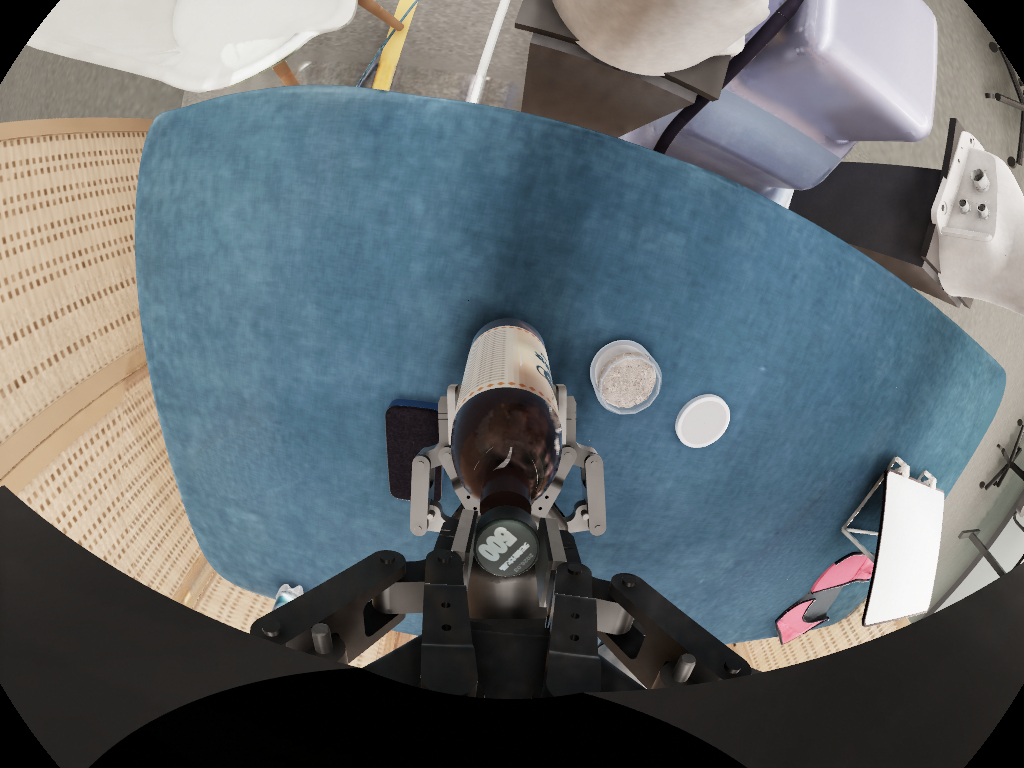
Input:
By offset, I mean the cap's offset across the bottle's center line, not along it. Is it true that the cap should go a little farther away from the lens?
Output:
No

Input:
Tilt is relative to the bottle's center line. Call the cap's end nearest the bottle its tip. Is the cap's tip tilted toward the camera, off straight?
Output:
No.

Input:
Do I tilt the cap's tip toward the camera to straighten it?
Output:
Yes.
